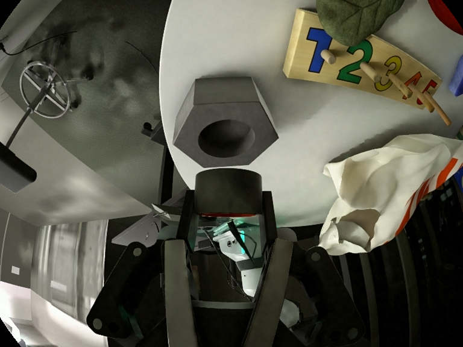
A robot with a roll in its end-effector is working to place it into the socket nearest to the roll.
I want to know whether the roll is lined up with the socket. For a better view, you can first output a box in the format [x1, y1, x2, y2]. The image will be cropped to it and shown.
[130, 80, 290, 240]
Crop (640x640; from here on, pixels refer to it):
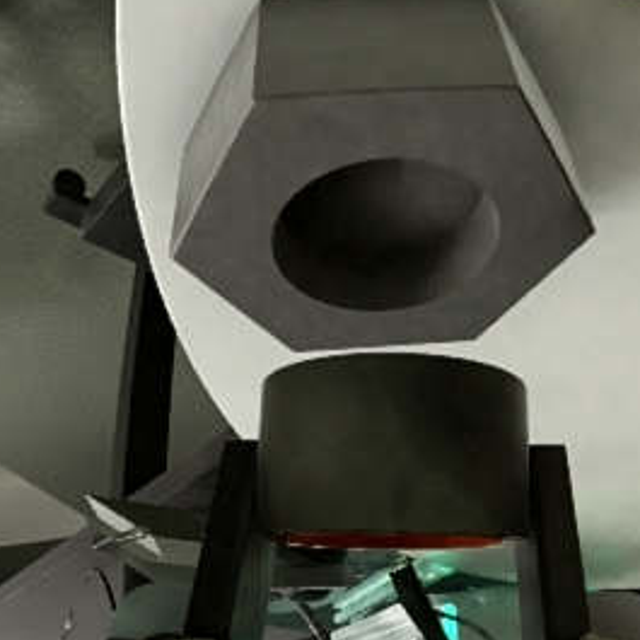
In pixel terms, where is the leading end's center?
(394, 391)
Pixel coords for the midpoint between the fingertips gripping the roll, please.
(394, 470)
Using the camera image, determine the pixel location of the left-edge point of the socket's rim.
(272, 256)
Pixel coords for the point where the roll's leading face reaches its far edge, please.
(401, 421)
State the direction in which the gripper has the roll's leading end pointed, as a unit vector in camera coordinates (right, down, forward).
[0.01, -0.96, 0.29]
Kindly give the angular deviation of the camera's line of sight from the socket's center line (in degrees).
48.7
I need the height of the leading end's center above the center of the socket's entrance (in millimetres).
35.9
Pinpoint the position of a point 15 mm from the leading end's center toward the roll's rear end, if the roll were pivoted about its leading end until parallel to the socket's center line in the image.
(402, 470)
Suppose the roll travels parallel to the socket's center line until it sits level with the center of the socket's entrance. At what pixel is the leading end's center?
(378, 236)
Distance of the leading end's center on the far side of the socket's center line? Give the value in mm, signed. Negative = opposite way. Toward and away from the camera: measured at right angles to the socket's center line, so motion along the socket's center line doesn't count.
-2.2
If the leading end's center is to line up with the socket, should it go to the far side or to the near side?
Far side
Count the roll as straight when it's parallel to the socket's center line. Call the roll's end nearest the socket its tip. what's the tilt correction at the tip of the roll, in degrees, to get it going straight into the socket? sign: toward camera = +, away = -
-14.5°
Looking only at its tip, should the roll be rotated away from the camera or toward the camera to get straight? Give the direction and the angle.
Away from the camera, 14.5°
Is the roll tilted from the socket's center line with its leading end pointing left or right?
Right
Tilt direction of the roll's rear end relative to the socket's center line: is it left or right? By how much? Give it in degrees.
6.7 degrees left
